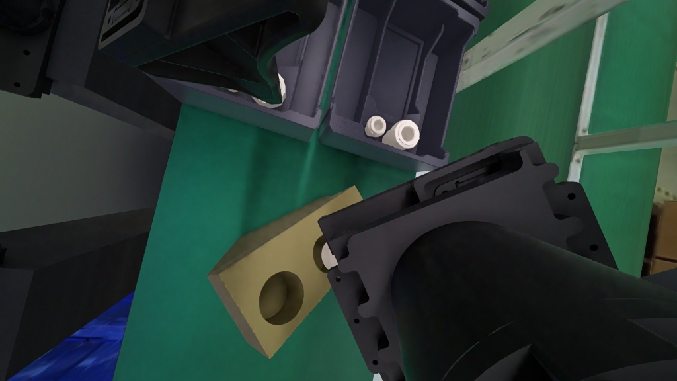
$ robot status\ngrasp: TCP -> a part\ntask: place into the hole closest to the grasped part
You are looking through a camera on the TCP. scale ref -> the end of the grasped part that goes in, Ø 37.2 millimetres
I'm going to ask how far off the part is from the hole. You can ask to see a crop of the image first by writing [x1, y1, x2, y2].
[280, 200, 380, 300]
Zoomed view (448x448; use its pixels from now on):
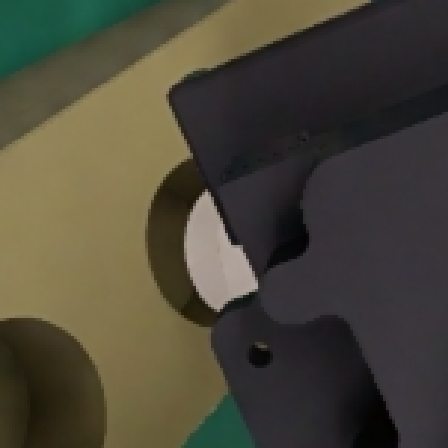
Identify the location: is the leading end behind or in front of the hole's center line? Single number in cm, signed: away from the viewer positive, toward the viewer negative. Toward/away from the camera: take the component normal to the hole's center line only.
0.21
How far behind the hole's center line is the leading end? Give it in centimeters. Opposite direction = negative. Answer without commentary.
0.21
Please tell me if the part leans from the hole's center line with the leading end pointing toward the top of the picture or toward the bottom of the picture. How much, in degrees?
0.3 degrees down
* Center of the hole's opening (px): [218, 238]
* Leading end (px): [236, 247]
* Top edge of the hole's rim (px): [207, 153]
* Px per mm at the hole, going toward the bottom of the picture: 4.5
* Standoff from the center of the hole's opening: 0.36 cm
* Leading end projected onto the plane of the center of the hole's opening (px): [226, 249]
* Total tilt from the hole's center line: 1.4 degrees
